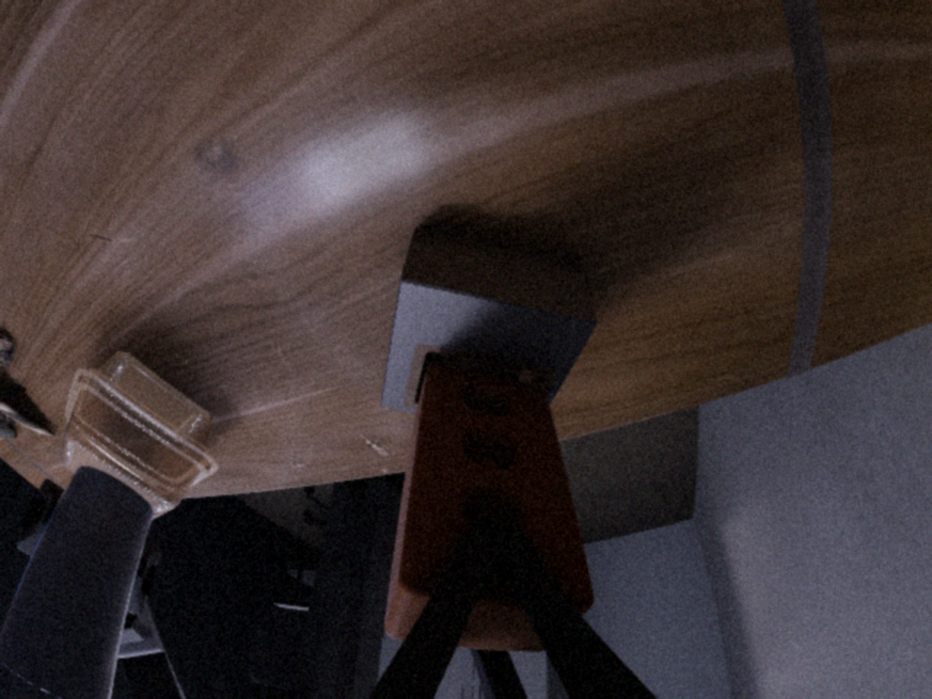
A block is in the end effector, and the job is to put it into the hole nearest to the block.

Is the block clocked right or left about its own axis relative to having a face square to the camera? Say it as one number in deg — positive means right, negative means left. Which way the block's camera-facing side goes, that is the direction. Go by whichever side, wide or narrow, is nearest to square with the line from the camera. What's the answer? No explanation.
+17.2
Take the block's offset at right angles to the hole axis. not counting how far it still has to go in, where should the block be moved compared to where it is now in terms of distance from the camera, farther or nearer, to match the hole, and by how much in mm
nearer, 1.7 mm
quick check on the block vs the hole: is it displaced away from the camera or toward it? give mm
away from the camera, 1.7 mm
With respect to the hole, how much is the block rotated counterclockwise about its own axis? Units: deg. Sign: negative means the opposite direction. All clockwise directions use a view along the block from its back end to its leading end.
-0.8
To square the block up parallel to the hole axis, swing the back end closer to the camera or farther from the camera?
Farther
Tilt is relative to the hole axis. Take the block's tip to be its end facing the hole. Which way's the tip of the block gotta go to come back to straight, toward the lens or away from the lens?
Toward
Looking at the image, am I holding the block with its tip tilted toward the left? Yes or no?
Yes
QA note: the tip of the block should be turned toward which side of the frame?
Right
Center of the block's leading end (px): (478, 403)
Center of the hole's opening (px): (477, 389)
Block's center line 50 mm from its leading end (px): (480, 481)
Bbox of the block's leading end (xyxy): [415, 359, 544, 442]
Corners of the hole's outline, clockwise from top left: (426, 350), (546, 373), (519, 422), (413, 403)
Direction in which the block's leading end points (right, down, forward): [0.00, -0.49, 0.87]
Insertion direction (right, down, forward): [0.04, -0.69, 0.72]
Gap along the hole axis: 7.4 mm
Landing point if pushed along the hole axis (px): (478, 392)
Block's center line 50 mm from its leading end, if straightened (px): (475, 500)
